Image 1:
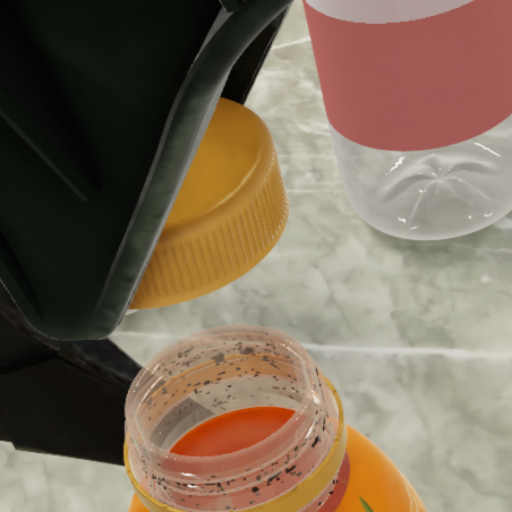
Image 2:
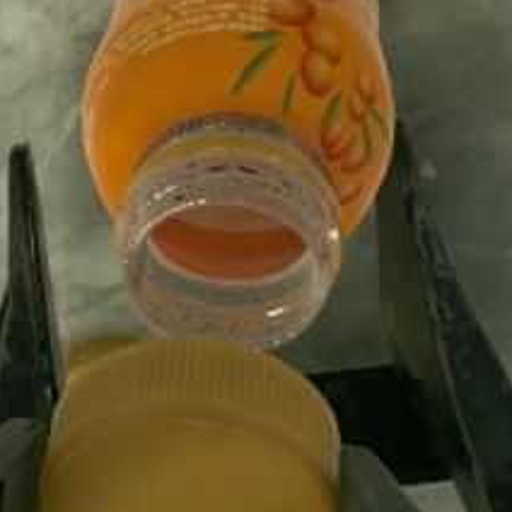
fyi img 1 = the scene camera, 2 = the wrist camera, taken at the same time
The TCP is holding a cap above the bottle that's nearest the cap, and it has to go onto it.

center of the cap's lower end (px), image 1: (165, 226)
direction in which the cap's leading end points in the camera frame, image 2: [0.04, -0.59, 0.81]
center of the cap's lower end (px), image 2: (196, 444)
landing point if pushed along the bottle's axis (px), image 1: (214, 379)
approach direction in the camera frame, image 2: [0.02, -0.60, 0.80]
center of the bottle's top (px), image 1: (219, 389)
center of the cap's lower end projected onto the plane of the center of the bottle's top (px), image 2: (211, 289)

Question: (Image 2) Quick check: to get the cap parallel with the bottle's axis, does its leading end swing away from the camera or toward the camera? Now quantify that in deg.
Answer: toward, 1°
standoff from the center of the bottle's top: 34.5 mm

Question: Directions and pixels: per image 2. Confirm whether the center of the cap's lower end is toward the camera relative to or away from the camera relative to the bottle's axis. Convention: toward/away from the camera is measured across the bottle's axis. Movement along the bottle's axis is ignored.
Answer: away

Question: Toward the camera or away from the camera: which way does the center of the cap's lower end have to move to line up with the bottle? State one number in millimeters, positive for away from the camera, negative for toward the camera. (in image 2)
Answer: -1.8
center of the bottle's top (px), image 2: (225, 282)
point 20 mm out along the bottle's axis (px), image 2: (219, 365)
